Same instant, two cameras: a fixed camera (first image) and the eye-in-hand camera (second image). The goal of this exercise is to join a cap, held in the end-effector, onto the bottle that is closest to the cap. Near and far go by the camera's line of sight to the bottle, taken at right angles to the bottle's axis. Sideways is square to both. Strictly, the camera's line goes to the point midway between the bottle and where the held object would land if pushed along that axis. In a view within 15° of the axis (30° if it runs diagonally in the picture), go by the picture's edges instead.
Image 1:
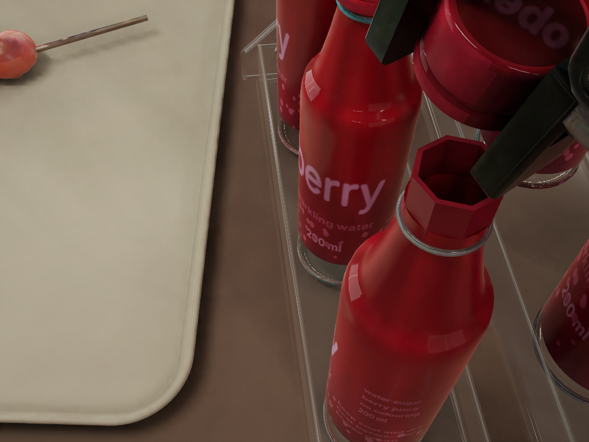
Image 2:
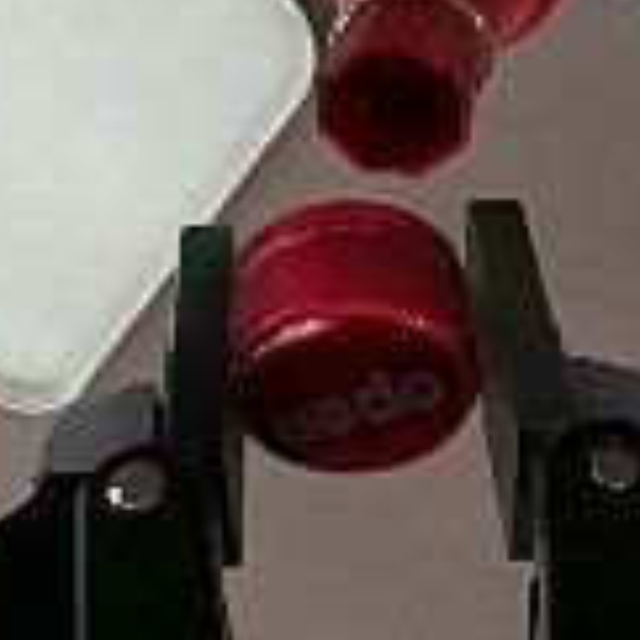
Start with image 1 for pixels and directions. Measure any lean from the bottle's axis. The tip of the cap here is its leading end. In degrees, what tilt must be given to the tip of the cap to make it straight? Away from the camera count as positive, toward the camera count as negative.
-7.6°

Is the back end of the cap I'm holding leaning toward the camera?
Yes.

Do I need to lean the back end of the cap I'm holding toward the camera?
No.

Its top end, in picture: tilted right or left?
right

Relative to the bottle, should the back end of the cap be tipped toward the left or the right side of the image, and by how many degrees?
Toward the left side, 10.9 degrees

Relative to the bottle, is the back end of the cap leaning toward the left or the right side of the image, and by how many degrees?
Toward the right side, 10.9 degrees

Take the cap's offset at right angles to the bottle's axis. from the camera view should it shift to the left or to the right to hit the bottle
to the right

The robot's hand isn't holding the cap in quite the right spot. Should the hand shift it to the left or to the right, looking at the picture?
It should shift it to the right.

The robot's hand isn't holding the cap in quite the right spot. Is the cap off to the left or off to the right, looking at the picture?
It's off to the left.

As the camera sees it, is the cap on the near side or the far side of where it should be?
the near side

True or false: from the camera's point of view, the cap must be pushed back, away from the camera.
True

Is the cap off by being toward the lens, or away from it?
Toward the lens, 3.5 mm.
